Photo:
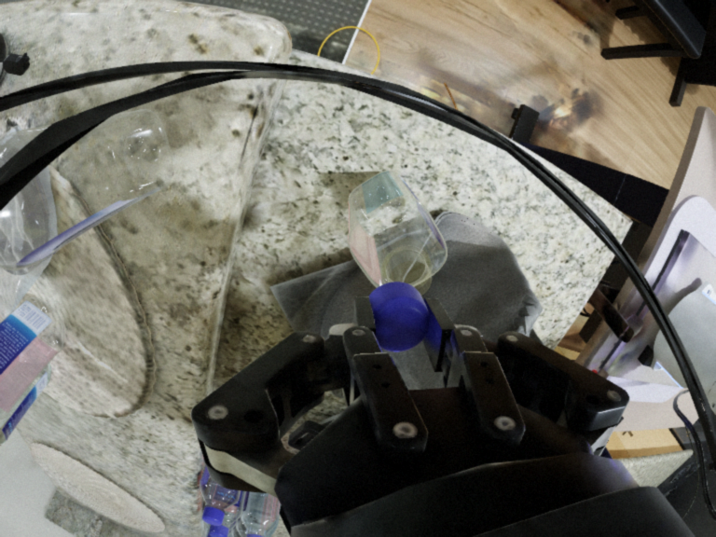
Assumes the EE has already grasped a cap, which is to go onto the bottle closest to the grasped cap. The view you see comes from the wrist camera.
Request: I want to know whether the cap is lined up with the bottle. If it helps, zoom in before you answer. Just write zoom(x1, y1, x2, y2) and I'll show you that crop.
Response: zoom(340, 210, 470, 340)
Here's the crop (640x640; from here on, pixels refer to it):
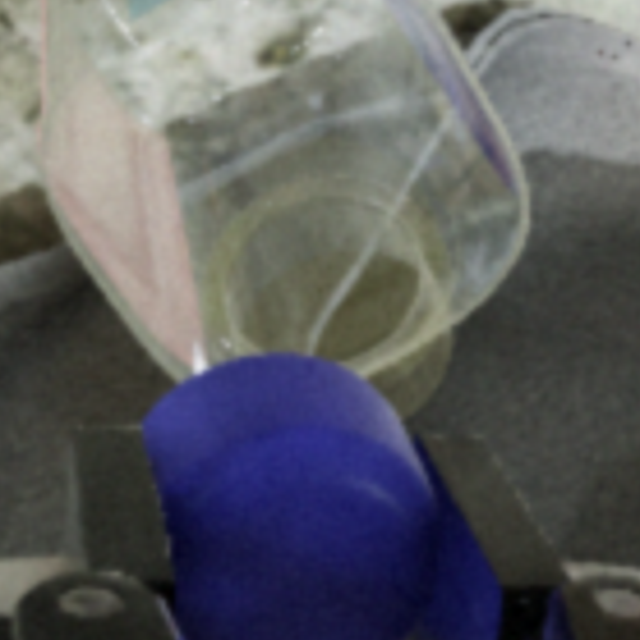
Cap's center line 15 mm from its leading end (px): [289, 559]
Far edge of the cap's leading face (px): [299, 602]
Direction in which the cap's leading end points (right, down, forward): [-0.06, -0.37, 0.93]
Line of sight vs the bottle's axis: 30 deg
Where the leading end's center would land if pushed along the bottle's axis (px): [244, 380]

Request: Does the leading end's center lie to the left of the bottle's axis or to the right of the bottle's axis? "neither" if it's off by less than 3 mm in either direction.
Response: Left

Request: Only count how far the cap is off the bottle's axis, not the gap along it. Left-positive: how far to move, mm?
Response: -12.4 mm

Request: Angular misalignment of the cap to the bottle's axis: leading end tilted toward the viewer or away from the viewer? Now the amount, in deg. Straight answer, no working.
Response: 3 deg away

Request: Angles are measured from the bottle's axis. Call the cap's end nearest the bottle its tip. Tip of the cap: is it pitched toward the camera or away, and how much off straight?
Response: Away, 3°
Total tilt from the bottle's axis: 5 deg
